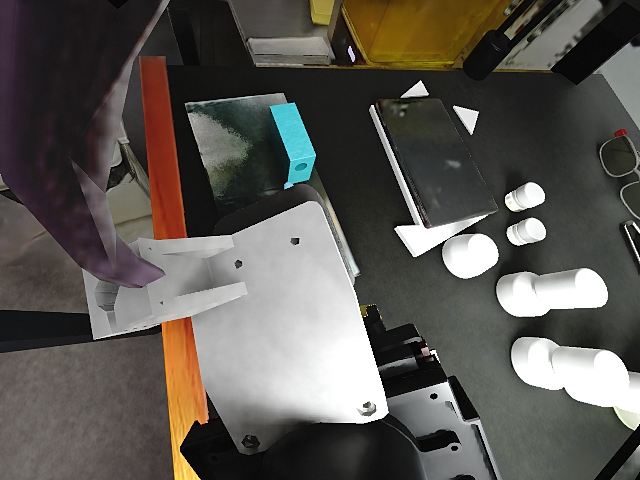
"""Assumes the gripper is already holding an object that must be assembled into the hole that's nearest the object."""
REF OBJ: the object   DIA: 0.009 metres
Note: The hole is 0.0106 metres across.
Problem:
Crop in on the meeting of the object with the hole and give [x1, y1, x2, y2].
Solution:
[240, 140, 340, 240]
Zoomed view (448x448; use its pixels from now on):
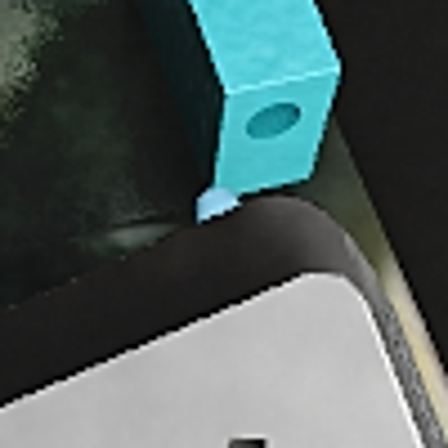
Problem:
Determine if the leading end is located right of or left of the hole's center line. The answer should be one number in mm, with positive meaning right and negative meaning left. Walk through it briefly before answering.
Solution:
Leading end at [213, 198], hole at [273, 120]
Gap along the axis ≈ 9.2 mm
Pushed straight in, it lands at [197, 154]
Its miss has a component of 83.1 px left
Scale that way ≈ 5.55 px/mm
Offset = 83.1 / 5.55 = 15.0 mm
Answer: -15.0
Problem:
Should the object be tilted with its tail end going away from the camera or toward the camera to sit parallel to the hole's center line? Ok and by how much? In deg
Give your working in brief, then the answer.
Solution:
Leading end at [213, 198]
10 mm back along its center line: [231, 247]
If it were straight, that would be at [231, 247]
The difference has a component of 0.7 px away from the camera
At about 2.35 px/mm, that's 0.7 / 2.35 = 0.3 mm
Its tail end leans asin(0.3 / 10) = 2° that way, so its leading end points toward the camera
Answer: 2° toward
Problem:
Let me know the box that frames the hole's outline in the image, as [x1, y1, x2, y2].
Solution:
[245, 102, 301, 138]
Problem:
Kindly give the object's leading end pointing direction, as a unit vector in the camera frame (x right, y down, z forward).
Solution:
[-0.35, -0.92, 0.19]
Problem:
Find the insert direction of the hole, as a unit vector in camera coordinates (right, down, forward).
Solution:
[-0.35, -0.91, 0.21]
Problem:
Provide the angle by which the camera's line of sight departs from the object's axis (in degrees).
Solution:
65
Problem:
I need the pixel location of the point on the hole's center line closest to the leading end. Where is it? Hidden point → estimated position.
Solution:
[290, 164]
